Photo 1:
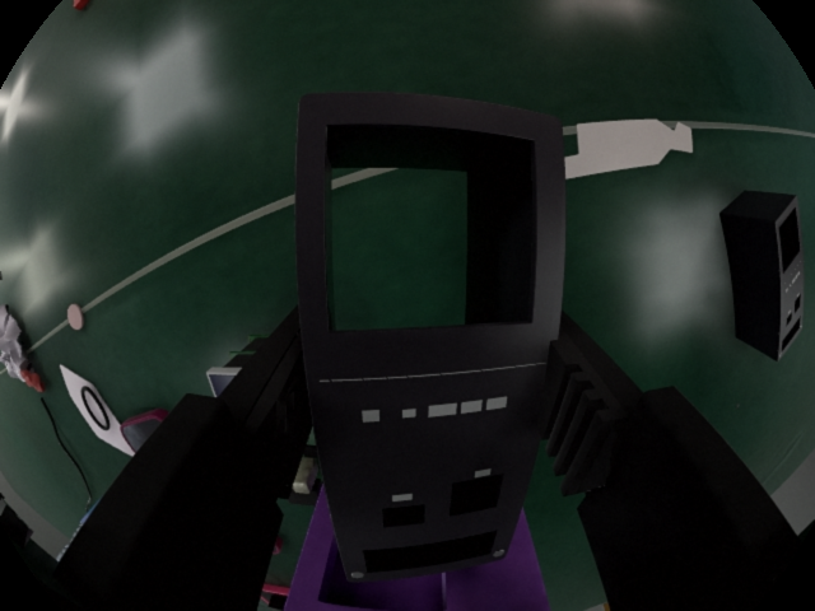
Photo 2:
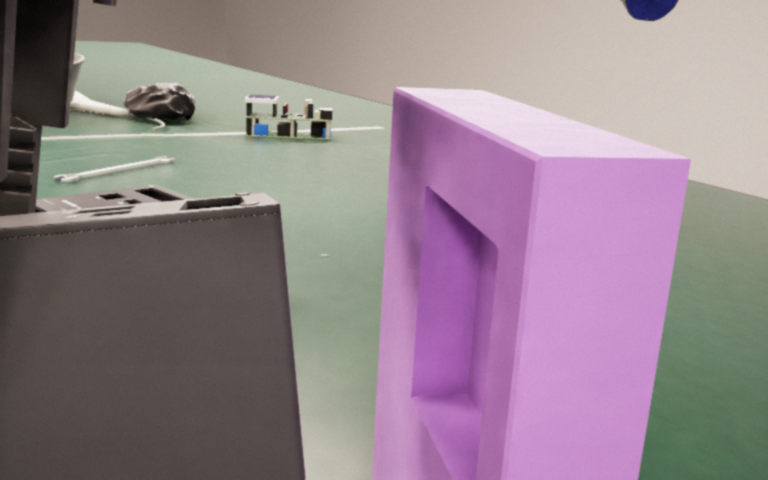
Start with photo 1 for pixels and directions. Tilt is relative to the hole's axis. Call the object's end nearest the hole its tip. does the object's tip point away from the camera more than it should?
no
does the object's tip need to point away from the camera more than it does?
yes
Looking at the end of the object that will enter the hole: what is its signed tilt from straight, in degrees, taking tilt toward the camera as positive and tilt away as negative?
5°
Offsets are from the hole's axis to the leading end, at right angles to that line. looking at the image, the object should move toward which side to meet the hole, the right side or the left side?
the left side
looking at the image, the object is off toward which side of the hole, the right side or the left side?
the right side
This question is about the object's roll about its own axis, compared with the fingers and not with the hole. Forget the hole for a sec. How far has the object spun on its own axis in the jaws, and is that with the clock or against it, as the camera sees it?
10 degrees against the clock
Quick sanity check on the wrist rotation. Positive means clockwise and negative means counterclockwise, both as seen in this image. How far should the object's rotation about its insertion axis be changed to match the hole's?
11°
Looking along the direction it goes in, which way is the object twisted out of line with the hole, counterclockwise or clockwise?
It's twisted 11° counterclockwise out of line.
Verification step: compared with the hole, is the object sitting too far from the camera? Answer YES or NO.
NO
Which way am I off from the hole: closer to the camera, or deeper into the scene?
Closer to the camera.
